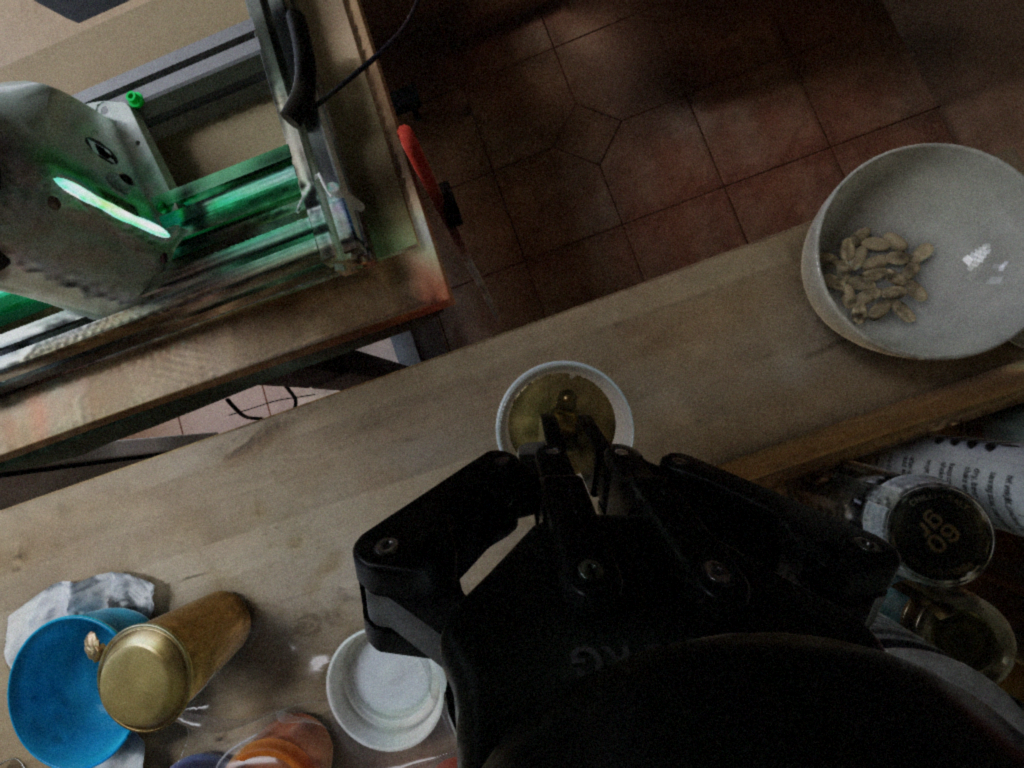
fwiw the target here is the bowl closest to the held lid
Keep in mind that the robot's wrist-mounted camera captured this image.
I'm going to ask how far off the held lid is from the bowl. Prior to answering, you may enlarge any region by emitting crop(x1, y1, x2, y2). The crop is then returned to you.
crop(440, 300, 710, 570)
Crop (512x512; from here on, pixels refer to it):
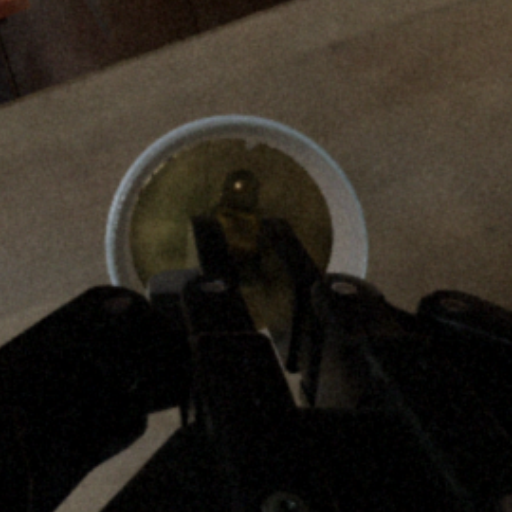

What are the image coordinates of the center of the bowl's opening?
(237, 247)

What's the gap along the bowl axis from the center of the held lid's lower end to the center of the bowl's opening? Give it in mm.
Can't tell exactly when looking along the axis: probably 16 to 40 mm. A side view would settle it.

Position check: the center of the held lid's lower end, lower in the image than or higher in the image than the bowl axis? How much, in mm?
Higher, 5.1 mm

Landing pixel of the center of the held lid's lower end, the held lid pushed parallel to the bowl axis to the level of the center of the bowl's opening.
(225, 232)

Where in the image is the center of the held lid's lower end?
(229, 237)

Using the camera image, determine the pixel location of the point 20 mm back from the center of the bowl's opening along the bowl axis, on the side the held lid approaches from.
(241, 252)

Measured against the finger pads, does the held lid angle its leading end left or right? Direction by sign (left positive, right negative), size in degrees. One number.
-6

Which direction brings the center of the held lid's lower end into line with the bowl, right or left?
Right

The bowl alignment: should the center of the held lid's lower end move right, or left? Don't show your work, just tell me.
Right

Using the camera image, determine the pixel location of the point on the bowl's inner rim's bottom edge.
(238, 374)

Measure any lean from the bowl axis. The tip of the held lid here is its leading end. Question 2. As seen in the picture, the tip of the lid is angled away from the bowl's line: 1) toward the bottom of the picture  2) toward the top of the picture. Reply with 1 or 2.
2

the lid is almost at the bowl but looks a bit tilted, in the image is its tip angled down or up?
its tip is angled up.

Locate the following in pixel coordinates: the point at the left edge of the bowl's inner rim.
(114, 246)

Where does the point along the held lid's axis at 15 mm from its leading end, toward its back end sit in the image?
(232, 252)

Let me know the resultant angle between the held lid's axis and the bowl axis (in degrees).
12°
